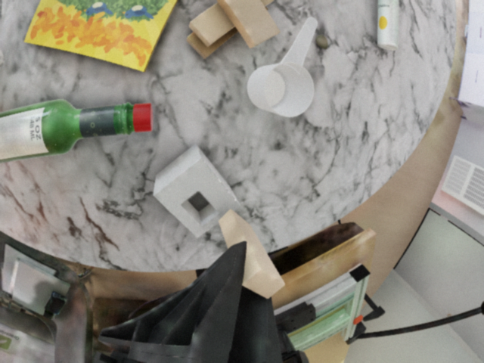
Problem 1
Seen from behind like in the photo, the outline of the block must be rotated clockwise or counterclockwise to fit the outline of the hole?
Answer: clockwise
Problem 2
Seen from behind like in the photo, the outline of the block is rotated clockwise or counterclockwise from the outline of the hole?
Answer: counterclockwise
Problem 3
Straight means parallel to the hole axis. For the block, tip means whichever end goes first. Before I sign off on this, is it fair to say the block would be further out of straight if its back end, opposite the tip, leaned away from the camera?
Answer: No
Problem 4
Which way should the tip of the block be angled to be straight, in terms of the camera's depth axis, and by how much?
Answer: Toward the camera, 4°
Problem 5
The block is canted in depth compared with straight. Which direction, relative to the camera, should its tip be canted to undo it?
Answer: Toward the camera
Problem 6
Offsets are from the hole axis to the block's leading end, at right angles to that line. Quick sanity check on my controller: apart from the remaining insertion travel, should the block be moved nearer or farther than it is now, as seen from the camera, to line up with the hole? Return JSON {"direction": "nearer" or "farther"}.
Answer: {"direction": "nearer"}
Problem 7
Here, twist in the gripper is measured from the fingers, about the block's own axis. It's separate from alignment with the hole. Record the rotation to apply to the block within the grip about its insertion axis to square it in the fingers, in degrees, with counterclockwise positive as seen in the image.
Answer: -7°
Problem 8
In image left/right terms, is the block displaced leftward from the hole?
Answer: No
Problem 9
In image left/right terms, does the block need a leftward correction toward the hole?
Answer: Yes
